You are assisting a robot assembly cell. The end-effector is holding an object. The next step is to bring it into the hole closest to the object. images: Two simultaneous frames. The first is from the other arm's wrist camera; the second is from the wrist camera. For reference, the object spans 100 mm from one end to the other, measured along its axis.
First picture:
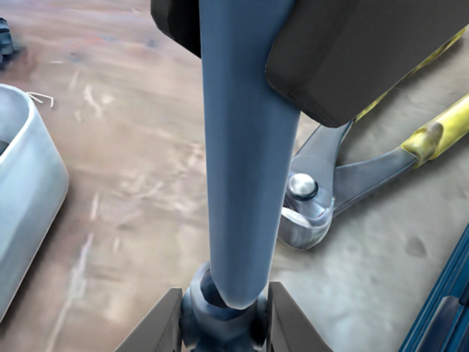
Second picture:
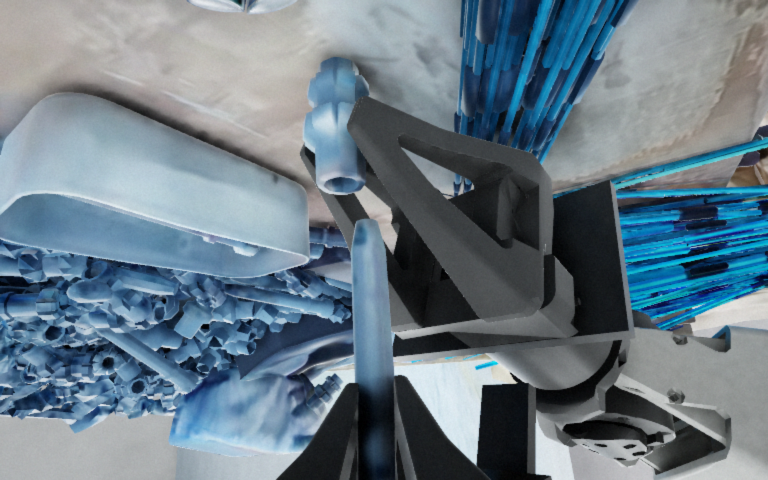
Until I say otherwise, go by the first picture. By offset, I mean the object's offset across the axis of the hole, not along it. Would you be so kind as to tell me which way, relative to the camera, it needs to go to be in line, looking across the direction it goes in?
Away from the camera
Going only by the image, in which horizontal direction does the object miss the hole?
Rightward
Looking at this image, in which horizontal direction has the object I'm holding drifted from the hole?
To the right.
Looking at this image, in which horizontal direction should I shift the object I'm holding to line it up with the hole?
To the left.
